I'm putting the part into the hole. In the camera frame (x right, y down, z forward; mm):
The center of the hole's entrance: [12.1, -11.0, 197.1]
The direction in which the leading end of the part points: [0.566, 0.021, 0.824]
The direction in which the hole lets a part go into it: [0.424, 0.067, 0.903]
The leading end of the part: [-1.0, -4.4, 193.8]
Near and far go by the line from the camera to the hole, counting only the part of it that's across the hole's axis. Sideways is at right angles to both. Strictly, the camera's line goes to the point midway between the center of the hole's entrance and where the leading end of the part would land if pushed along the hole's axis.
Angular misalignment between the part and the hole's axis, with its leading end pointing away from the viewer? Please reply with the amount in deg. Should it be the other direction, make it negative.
-8
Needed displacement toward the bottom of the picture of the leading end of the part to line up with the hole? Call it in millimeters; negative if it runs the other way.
-10
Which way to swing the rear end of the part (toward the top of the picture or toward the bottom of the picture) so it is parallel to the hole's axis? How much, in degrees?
Up, 5 deg
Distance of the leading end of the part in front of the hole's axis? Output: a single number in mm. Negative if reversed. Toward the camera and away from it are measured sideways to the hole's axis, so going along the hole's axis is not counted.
-8
